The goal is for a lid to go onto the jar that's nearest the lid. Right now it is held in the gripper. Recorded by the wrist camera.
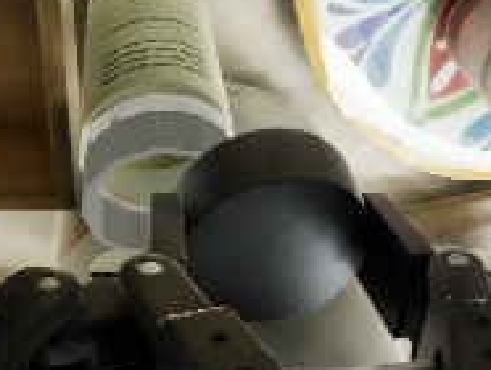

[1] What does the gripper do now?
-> Swing the lid's back end 6° away from the camera, pivoting on its leading end. Move the lid 26.1 mm left. Then slide it straight on.
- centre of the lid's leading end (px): [262, 206]
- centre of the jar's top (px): [163, 209]
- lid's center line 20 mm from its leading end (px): [276, 259]
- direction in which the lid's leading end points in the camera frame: [-0.03, -0.52, 0.85]
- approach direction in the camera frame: [-0.03, -0.61, 0.79]
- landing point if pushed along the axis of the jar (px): [259, 193]
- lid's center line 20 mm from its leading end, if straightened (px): [275, 264]
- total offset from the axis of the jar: 26.1 mm
